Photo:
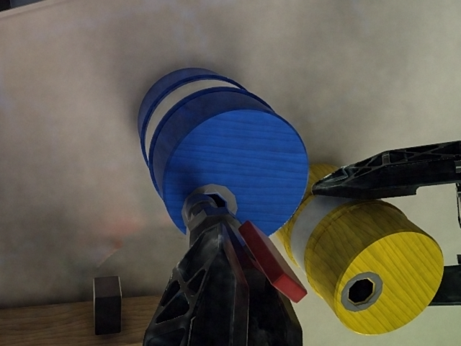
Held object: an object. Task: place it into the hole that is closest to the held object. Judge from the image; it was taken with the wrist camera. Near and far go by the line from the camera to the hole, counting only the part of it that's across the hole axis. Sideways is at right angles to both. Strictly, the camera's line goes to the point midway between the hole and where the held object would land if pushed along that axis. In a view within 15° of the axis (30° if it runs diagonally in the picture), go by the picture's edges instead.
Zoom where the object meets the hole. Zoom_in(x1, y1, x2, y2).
zoom_in(130, 160, 230, 260)
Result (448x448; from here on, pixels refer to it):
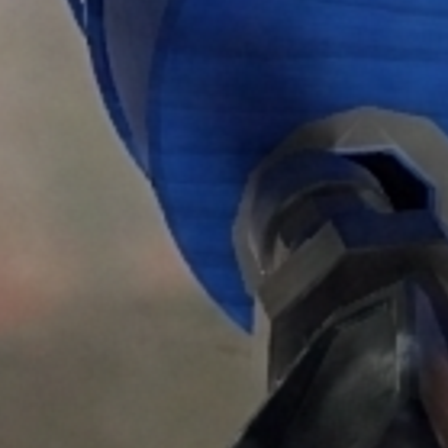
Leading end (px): (304, 196)
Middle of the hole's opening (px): (359, 225)
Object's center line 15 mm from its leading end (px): (355, 289)
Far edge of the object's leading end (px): (328, 240)
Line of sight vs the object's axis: 34°
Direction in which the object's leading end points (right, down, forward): [-0.33, -0.44, 0.84]
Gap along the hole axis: 0.2 cm
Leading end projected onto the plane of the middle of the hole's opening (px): (298, 186)
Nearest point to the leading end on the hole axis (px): (365, 236)

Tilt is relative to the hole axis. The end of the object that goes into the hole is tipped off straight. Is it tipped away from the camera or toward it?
toward

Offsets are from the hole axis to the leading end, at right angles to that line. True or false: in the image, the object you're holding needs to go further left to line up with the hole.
False

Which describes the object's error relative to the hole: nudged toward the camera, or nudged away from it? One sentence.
It's nudged toward the camera.

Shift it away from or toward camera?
Away
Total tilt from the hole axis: 6°
